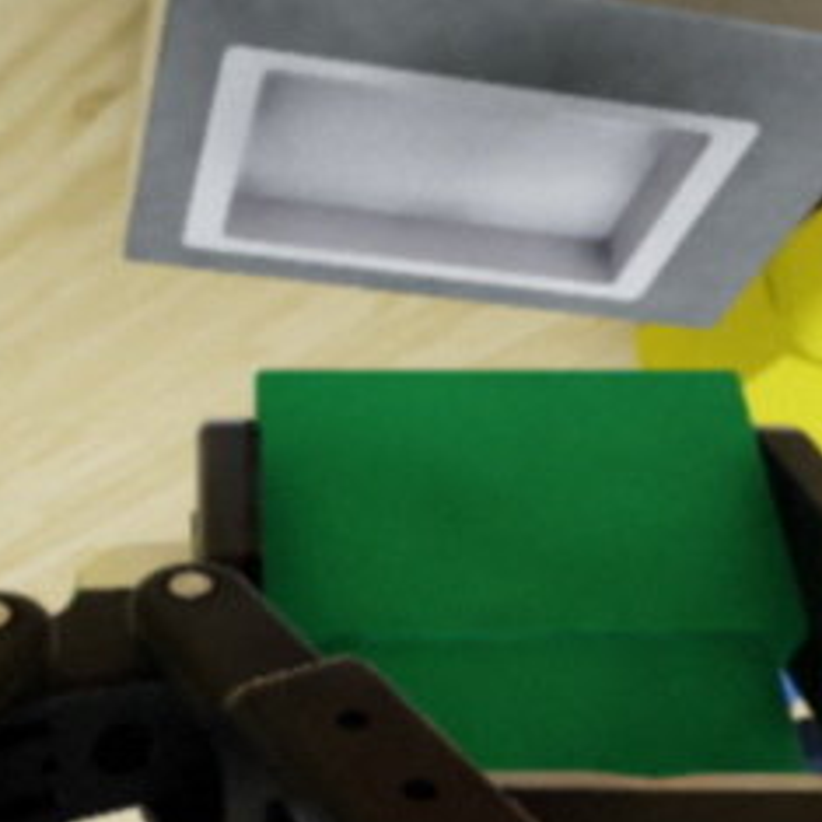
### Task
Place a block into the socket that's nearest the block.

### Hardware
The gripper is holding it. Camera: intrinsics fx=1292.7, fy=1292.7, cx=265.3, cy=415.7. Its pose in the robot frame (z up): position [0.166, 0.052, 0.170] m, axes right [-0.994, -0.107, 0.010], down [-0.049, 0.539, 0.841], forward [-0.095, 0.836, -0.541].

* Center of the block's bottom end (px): (481, 439)
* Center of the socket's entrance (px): (456, 188)
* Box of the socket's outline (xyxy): [220, 67, 716, 286]
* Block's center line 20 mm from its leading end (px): (498, 564)
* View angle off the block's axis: 55°
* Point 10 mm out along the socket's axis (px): (462, 237)
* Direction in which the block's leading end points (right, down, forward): [-0.01, -0.80, 0.60]
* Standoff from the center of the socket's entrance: 43.7 mm
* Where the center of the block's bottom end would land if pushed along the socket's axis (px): (453, 202)
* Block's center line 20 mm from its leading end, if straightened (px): (496, 569)
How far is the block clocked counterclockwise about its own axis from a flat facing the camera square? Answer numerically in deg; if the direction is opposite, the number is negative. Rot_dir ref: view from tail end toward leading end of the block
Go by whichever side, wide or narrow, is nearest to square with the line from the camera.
-13
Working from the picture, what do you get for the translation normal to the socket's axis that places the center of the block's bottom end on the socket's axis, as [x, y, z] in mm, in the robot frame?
[0.2, -3.2, 0.0]
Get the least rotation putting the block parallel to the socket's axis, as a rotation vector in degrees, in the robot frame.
[-4, 0, 0]
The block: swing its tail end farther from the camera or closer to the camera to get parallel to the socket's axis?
Farther
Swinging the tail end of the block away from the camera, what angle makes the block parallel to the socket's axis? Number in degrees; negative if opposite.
+4
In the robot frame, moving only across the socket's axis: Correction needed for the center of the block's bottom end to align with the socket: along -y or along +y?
-y
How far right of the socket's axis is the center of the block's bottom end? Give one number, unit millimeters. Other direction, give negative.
-0.8
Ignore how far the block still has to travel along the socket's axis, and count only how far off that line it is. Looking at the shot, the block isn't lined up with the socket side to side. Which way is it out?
Left
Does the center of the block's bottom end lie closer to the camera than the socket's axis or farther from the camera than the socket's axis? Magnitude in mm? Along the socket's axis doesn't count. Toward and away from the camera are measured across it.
3.1 mm farther
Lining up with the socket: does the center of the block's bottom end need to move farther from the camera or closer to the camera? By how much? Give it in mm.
3.1 mm closer
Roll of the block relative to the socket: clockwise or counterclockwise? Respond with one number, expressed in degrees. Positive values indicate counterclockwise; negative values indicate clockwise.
+10
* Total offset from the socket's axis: 3.2 mm
